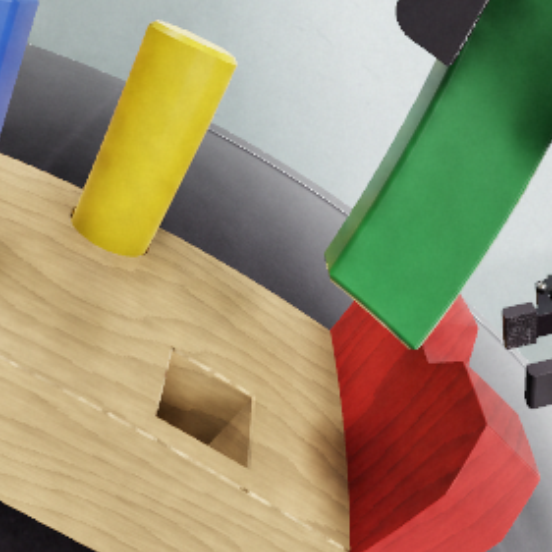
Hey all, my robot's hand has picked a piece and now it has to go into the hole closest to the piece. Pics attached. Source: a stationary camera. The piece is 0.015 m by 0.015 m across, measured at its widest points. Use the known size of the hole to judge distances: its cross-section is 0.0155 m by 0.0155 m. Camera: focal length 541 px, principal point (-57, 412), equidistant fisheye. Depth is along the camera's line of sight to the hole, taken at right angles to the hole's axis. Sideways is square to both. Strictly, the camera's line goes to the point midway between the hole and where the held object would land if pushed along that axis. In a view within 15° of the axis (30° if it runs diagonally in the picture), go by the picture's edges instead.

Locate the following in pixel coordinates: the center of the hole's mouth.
(210, 404)
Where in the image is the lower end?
(365, 302)
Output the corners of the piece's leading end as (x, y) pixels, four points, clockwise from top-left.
(320, 257), (397, 323), (415, 356), (324, 277)
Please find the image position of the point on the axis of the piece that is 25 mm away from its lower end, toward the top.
(464, 147)
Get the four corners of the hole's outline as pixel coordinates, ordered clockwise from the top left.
(172, 348), (253, 396), (248, 467), (156, 415)
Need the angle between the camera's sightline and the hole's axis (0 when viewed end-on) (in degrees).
54°
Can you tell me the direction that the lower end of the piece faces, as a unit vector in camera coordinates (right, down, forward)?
[-0.31, 0.69, 0.66]
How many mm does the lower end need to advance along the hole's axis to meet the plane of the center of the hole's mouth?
25.2 mm
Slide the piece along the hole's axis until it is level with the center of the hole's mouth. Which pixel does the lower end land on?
(262, 419)
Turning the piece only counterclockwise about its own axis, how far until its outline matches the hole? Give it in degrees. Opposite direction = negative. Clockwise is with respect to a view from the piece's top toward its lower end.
+13
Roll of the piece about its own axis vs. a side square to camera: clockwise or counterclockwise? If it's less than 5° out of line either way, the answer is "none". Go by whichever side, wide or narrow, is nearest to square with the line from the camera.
Counterclockwise
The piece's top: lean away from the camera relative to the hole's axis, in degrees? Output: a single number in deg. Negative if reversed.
+11
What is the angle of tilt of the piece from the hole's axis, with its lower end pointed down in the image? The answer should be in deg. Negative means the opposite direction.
+2
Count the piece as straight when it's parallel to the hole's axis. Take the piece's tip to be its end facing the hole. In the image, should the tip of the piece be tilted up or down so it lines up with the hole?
up
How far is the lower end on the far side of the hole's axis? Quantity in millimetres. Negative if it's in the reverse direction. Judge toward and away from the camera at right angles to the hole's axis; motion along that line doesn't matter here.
+7.3
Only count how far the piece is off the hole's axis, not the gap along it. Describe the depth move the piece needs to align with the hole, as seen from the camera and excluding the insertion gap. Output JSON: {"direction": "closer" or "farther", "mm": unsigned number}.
{"direction": "closer", "mm": 7.3}
